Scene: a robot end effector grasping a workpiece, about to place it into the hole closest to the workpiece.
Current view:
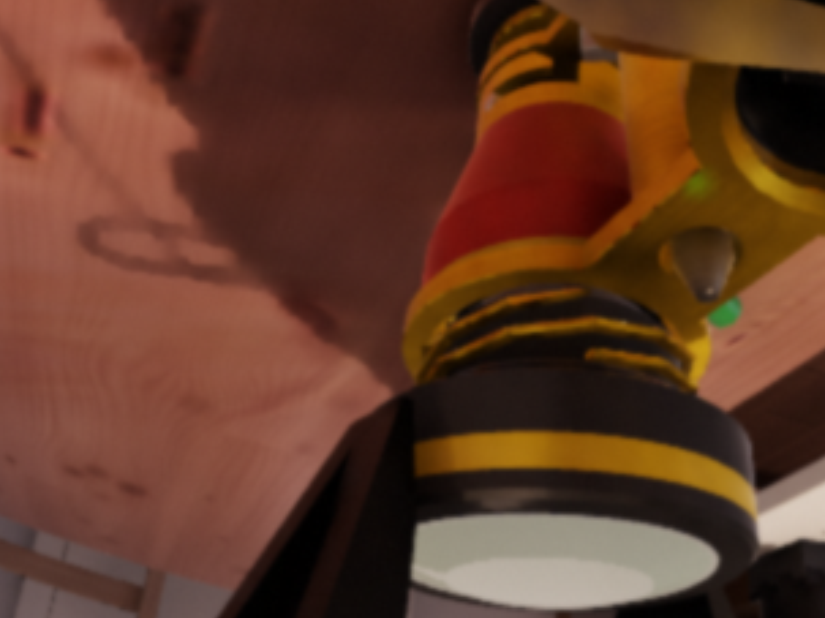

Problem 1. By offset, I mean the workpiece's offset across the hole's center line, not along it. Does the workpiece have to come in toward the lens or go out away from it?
out
